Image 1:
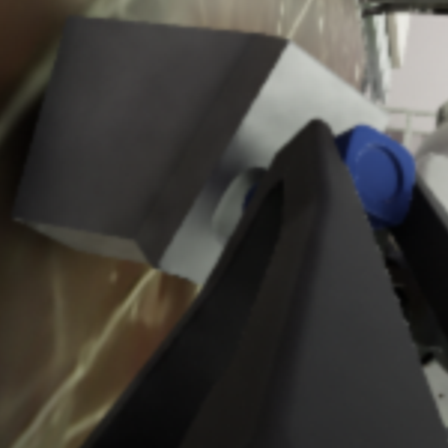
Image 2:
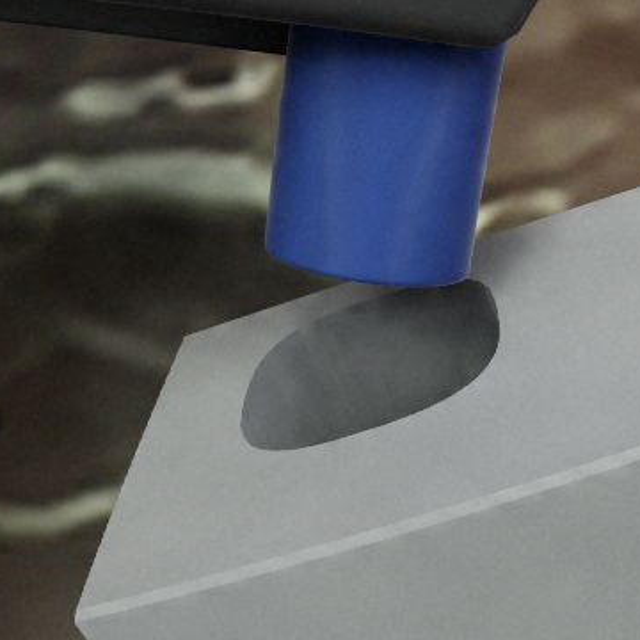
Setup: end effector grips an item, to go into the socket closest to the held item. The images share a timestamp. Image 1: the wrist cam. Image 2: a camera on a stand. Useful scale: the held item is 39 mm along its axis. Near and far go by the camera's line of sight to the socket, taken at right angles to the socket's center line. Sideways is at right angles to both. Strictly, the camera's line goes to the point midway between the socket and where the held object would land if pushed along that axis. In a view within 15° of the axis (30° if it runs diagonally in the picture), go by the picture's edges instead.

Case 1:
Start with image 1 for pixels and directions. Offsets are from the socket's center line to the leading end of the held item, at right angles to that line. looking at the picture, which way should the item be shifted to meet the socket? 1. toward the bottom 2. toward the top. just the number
1
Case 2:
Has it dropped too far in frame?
No
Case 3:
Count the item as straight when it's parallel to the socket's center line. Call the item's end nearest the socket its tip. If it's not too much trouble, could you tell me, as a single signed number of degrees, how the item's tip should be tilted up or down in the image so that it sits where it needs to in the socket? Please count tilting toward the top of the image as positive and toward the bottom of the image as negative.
+25°
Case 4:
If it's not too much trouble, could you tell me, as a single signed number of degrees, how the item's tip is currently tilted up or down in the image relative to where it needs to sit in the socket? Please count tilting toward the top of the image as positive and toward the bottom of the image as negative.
-25°
